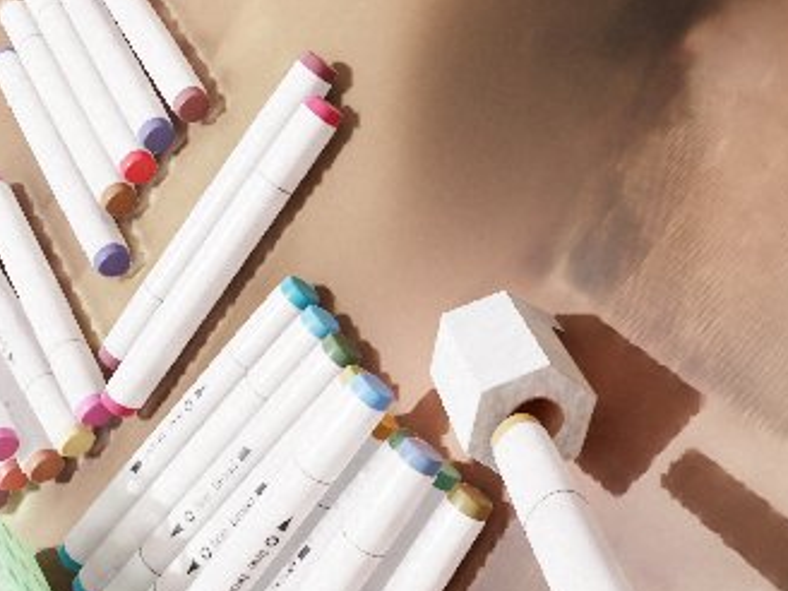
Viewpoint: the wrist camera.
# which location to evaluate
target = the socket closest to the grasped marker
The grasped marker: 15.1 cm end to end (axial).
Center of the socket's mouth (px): (532, 425)
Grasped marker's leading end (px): (515, 434)
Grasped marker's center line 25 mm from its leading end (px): (542, 489)
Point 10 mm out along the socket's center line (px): (543, 445)
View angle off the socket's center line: 38 degrees
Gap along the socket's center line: 5.0 mm
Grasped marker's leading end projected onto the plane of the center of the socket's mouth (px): (510, 424)
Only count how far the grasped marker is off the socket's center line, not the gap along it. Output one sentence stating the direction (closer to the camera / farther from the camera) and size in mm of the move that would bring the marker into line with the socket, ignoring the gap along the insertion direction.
Move it 3.9 mm farther from the camera.
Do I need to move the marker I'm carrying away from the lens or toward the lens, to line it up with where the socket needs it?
I need to move it away from the lens.
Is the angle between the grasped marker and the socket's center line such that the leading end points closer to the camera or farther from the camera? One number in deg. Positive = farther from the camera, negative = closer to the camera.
0
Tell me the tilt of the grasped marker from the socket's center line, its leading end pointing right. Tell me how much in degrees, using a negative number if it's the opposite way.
1
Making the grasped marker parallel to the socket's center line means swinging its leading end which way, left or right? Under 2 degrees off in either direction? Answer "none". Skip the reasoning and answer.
none
